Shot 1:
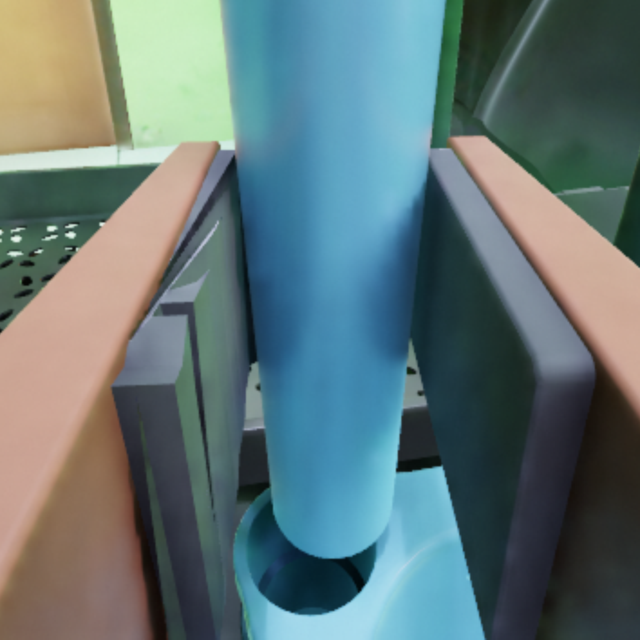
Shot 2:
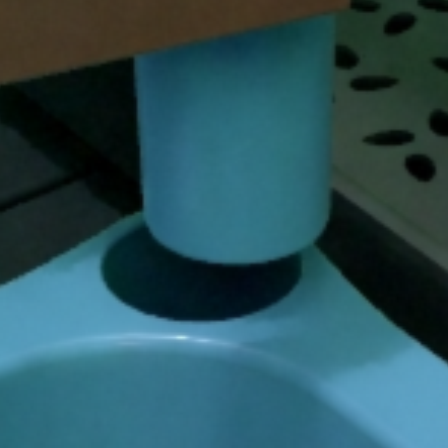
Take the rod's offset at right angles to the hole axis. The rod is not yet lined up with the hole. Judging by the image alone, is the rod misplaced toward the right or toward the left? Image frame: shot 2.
Toward the right

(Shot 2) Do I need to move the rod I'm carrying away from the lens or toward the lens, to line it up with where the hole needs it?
I need to move it away from the lens.

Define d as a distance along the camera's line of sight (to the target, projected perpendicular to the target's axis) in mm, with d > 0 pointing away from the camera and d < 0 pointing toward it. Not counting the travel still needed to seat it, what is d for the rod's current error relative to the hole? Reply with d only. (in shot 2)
-2

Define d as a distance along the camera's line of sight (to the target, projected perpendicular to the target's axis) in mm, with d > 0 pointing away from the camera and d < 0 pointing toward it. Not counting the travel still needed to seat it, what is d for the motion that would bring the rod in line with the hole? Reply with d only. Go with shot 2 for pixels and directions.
2
